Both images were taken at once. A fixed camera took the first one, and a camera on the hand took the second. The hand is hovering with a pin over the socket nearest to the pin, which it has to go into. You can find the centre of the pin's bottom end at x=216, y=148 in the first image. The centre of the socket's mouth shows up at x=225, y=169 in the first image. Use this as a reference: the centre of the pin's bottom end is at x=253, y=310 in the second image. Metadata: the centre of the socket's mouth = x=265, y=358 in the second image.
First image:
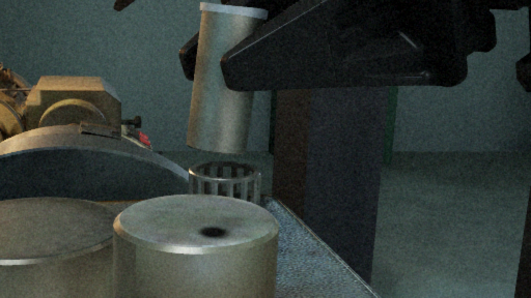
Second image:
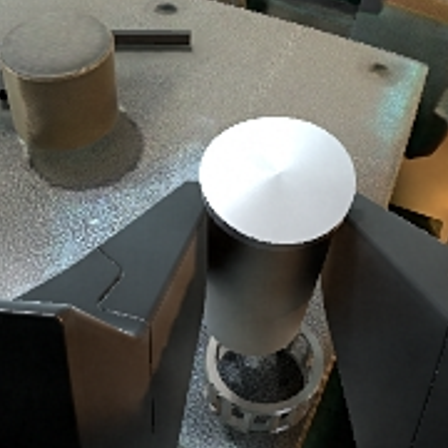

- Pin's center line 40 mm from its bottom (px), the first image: x=232, y=25
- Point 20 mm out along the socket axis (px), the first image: x=227, y=111
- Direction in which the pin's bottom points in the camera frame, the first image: [-0.14, 0.98, 0.16]
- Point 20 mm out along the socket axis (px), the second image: x=277, y=309
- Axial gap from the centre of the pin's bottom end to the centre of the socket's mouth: 8.7 mm
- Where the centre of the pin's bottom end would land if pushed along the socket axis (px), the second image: x=249, y=331
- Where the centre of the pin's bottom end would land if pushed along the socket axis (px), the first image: x=215, y=174
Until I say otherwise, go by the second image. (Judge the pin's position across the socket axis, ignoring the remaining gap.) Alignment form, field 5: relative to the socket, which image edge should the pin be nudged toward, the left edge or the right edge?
Right edge
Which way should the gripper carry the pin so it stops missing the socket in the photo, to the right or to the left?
It should carry it to the right.
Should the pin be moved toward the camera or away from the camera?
toward the camera
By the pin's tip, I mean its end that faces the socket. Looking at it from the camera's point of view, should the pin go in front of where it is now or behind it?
front
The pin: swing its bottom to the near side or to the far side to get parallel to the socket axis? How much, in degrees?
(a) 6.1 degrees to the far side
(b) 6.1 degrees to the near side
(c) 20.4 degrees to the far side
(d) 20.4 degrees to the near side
b
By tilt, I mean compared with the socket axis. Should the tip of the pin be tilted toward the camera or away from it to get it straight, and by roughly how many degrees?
Toward the camera, 6.1°
